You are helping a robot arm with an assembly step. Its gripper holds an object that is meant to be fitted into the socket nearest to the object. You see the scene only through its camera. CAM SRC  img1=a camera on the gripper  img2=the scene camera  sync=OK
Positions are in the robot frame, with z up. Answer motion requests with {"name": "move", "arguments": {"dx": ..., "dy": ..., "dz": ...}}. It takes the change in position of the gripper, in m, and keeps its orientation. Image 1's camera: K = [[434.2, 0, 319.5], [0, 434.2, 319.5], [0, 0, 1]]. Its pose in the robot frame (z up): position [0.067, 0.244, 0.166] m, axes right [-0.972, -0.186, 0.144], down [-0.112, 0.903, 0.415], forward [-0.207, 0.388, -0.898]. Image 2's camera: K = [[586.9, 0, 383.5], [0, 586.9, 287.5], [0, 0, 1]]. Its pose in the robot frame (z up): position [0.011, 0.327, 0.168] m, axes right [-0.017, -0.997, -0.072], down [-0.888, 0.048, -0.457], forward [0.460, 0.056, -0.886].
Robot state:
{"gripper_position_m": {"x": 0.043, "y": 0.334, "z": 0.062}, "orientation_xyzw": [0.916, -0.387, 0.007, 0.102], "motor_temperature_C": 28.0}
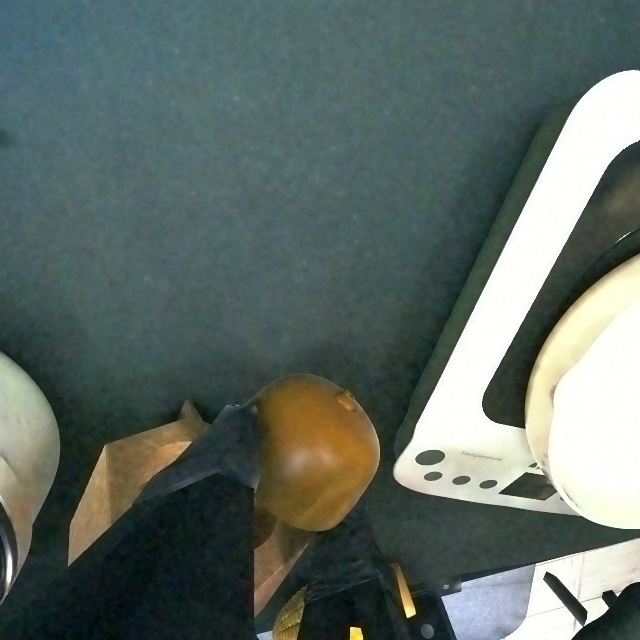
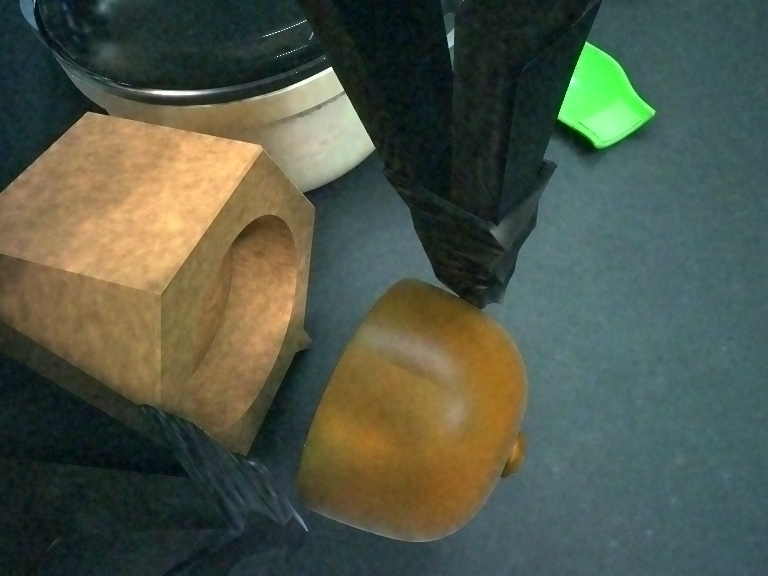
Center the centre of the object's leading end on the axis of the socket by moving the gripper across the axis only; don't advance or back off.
{"name": "move", "arguments": {"dx": 0.011, "dy": -0.004, "dz": -0.015}}
